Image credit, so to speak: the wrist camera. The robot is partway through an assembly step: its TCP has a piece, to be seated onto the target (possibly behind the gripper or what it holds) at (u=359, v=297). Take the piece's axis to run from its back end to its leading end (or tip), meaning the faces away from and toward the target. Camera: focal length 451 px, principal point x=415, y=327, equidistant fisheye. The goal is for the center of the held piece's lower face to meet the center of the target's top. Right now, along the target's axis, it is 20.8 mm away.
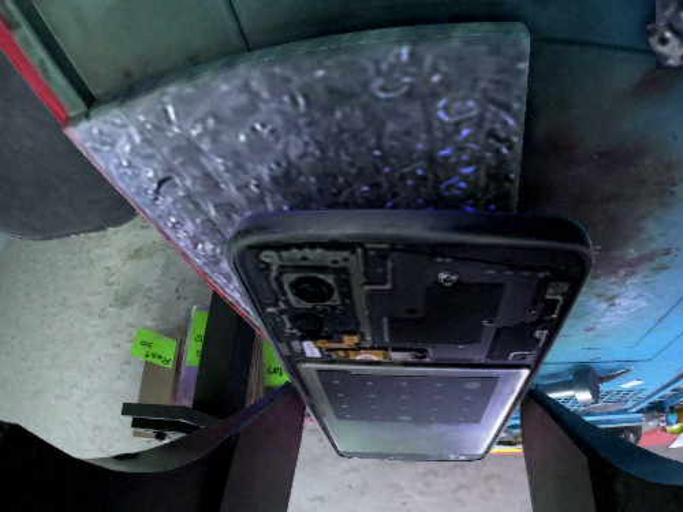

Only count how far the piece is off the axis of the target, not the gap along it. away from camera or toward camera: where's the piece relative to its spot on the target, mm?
away from camera, 20.3 mm
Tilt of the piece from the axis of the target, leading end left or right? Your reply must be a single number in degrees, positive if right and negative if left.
1
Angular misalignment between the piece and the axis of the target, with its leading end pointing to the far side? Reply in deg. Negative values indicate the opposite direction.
9
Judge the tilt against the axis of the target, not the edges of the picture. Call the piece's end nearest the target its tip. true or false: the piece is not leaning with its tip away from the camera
false
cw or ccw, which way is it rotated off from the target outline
cw
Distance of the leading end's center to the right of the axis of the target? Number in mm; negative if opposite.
17.5
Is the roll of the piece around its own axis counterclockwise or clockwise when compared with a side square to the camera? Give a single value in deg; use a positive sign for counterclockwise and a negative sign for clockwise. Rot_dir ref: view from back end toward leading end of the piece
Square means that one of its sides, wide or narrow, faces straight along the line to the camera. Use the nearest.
1
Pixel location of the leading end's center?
x=410, y=383
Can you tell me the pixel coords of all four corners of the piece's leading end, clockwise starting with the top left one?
x=221, y=209, x=599, y=215, x=485, y=447, x=338, y=444
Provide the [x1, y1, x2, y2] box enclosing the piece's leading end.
[221, 209, 599, 447]
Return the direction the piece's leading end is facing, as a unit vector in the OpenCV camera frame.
[0.02, -0.86, 0.51]
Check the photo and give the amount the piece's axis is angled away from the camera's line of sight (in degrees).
66 degrees
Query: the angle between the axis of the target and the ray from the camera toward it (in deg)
64 degrees
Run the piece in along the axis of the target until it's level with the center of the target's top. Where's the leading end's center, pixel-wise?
x=411, y=325
